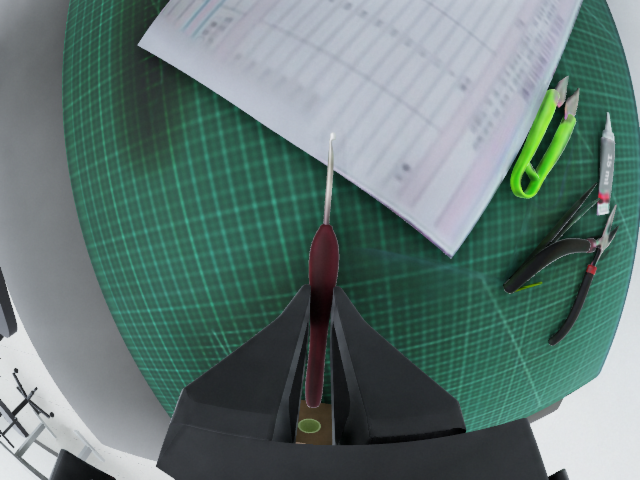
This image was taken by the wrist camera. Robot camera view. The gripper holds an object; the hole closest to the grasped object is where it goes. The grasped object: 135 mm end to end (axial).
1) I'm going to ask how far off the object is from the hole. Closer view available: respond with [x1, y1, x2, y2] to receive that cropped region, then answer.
[250, 370, 360, 480]
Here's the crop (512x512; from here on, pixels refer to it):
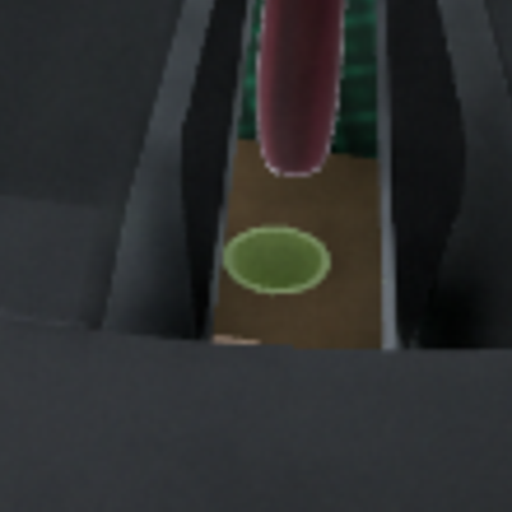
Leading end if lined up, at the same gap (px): (282,124)

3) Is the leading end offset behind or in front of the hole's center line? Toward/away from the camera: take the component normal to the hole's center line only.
In front

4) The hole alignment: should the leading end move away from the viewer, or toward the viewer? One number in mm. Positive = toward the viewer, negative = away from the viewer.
-6.9
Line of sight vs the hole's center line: 36 degrees
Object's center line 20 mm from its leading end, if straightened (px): (299,52)
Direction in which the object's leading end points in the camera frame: [-0.06, 0.96, 0.26]
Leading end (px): (293,166)
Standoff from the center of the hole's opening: 29.3 mm
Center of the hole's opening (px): (276,259)

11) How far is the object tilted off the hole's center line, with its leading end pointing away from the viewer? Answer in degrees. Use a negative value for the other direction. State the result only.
0

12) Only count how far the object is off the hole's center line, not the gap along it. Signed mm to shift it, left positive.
1.5 mm
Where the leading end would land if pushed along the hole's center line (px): (285,299)
